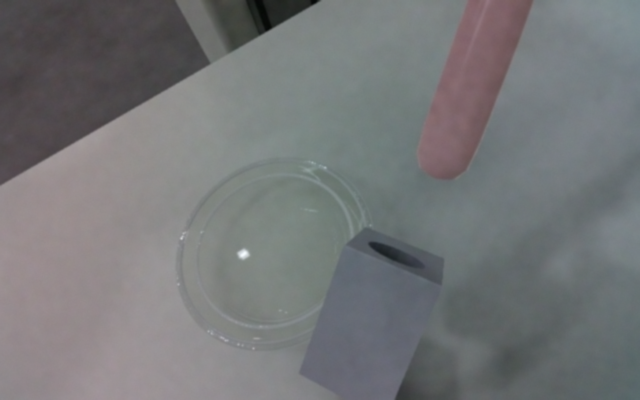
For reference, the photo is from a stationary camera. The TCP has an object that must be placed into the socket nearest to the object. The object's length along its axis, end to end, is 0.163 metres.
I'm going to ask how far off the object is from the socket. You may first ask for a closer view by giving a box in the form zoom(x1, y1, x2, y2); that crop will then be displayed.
zoom(250, 0, 620, 370)
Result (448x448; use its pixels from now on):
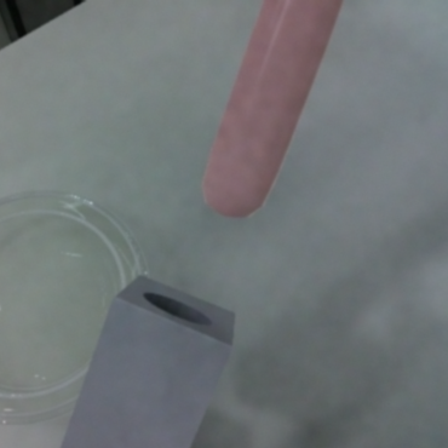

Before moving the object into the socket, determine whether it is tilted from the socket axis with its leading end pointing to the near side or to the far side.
far side

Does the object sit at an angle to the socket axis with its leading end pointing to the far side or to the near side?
far side

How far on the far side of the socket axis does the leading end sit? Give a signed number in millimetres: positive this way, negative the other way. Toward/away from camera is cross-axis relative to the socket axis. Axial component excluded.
+5.5

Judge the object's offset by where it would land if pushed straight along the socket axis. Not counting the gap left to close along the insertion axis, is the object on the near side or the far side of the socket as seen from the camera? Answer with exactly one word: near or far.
far

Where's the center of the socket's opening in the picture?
(176, 308)

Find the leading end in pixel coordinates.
(224, 214)

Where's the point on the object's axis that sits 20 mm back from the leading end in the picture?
(256, 128)

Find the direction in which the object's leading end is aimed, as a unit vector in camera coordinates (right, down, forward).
[-0.21, 0.88, 0.41]

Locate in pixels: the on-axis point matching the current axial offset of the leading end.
(213, 213)

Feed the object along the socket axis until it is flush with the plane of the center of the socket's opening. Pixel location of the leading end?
(188, 305)
